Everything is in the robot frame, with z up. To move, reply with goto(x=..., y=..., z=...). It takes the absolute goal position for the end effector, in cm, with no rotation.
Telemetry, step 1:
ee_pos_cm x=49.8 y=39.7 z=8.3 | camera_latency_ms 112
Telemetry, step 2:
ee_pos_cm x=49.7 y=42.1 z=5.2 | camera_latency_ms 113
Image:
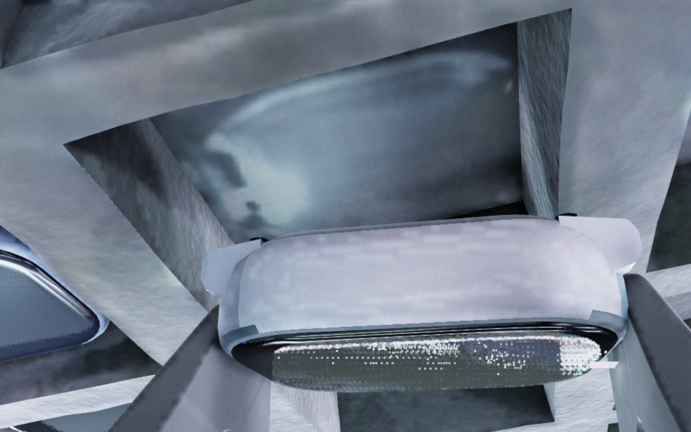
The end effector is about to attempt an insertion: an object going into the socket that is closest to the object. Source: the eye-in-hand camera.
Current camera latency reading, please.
113 ms
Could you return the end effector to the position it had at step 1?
goto(x=49.8, y=39.7, z=8.3)
